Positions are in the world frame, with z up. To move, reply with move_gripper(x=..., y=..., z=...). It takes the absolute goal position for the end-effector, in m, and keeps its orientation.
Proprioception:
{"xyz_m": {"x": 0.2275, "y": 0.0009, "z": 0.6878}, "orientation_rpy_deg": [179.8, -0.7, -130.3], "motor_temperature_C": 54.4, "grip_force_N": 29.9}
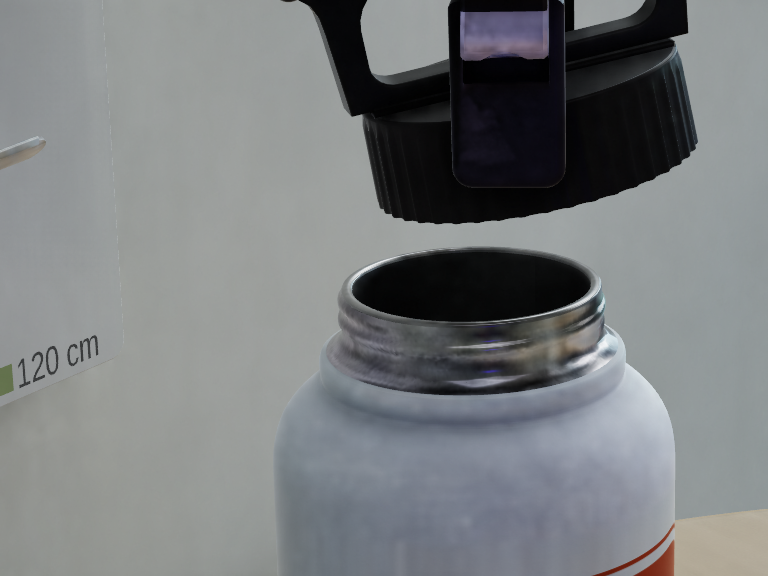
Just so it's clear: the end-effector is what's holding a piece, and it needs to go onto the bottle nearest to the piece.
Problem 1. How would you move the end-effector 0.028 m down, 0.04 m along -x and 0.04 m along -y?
move_gripper(x=0.1875, y=-0.0391, z=0.6598)
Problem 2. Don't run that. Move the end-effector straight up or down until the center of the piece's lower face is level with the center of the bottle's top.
move_gripper(x=0.2275, y=0.0009, z=0.6590)
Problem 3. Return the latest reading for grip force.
29.9 N
